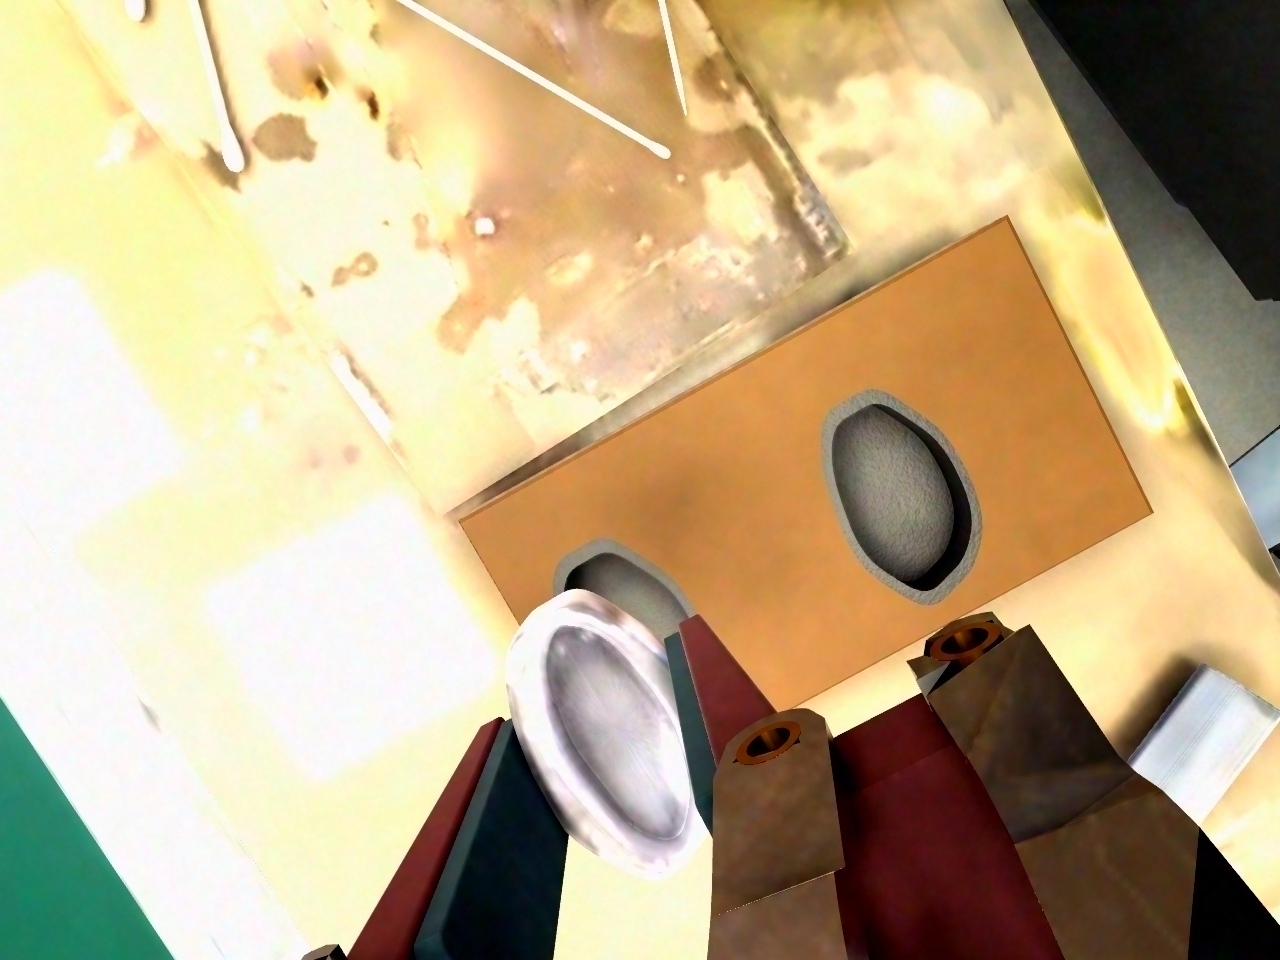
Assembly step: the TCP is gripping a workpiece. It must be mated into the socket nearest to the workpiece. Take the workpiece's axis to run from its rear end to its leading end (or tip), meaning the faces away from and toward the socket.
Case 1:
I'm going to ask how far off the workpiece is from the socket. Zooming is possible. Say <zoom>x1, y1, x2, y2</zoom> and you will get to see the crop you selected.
<zoom>290, 370, 800, 880</zoom>
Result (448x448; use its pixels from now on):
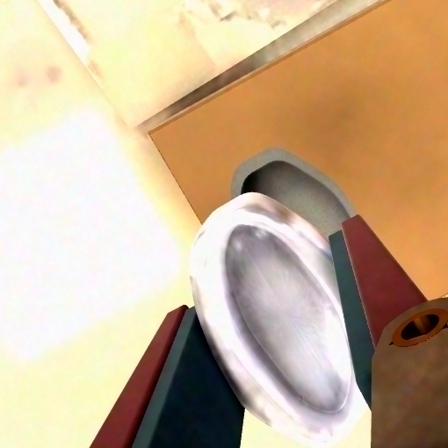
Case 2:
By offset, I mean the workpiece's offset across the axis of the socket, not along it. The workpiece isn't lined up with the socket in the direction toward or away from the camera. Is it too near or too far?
Too near
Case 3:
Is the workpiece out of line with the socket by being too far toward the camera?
Yes
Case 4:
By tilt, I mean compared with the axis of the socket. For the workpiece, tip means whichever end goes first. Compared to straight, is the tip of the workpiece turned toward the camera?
No
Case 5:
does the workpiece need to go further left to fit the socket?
no
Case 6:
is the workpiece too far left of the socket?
yes
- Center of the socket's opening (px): (303, 240)
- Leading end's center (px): (288, 300)
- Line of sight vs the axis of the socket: 17°
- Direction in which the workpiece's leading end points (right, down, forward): [-0.02, -0.06, 1.00]
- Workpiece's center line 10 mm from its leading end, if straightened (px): (287, 321)
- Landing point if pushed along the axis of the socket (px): (289, 221)
